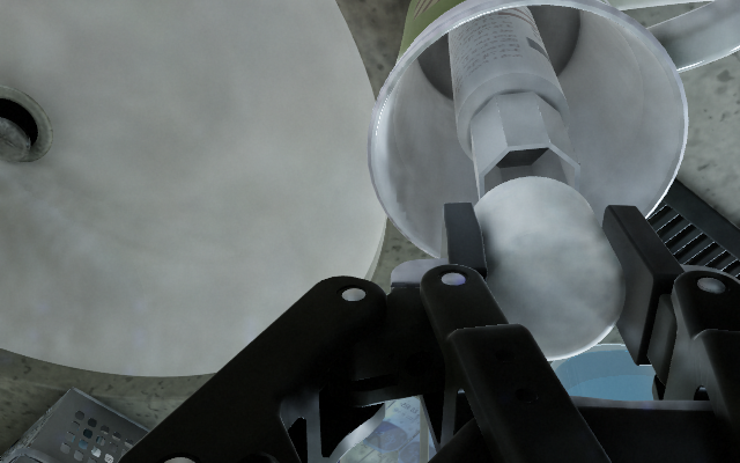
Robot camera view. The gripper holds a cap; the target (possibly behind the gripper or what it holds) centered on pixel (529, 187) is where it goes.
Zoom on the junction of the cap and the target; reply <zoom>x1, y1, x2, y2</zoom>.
<zoom>320, 90, 690, 460</zoom>
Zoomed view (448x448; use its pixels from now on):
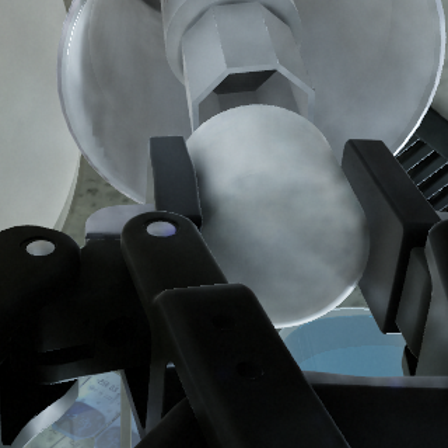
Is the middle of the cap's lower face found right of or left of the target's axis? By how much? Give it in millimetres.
Left, 3.3 mm
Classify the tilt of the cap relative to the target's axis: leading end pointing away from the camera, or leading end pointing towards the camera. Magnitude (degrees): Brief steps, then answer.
Leading end at (251, 176)
30 mm back along its center line: (275, 243)
If it were straight, that would be at (274, 271)
The difference has a component of 24.8 px towards the camera
At about 4.03 px/mm, that's 24.8 / 4.03 = 6.2 mm
Its tail end leans asin(6.2 / 30) = 12° that way, so its leading end points away from the camera
=> Away, 12°
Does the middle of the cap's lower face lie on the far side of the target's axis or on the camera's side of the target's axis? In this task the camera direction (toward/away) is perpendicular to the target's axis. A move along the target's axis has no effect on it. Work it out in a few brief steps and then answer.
Leading end at (251, 176), target at (252, 118)
Gap along the axis ≈ 14.2 mm
Pushed straight on, it lands at (243, 140)
Its miss has a component of 19.2 px away from the camera
Scale that way ≈ 3.65 px/mm
Offset = 19.2 / 3.65 = 5.3 mm
=> Far side
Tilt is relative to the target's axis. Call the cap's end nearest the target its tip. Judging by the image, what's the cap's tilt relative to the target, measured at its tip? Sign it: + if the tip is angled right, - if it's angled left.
-3°
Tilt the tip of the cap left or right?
Right
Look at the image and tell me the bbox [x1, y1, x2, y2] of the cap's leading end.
[172, 102, 332, 245]
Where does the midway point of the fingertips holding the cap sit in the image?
(256, 179)
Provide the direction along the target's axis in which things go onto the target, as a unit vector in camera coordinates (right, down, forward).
[0.05, -0.58, 0.81]
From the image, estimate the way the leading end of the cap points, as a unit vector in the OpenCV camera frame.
[0.07, -0.40, 0.91]
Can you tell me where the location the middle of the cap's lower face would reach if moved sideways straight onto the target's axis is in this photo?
(262, 153)
